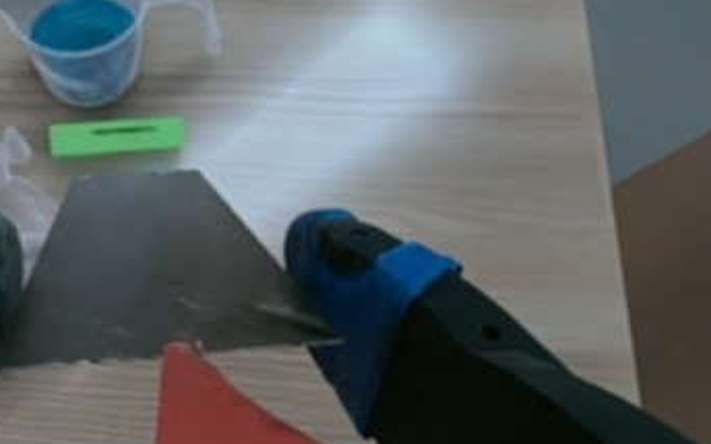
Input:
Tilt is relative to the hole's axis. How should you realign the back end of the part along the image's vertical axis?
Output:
Tilt it up

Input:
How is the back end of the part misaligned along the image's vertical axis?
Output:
Tilted down

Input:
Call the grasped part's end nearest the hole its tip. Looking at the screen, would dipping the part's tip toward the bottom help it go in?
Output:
Yes

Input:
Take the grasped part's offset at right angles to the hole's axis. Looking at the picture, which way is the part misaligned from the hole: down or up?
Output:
Down

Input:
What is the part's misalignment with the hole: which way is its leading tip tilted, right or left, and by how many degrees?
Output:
Left, 2 degrees

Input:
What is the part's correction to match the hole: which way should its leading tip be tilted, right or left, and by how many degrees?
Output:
Right, 2 degrees

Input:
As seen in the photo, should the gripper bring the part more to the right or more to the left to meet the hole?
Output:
It should bring it more to the left.

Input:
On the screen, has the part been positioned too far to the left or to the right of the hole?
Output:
It has been positioned too far to the right.

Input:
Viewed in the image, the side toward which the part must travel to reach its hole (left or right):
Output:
Left
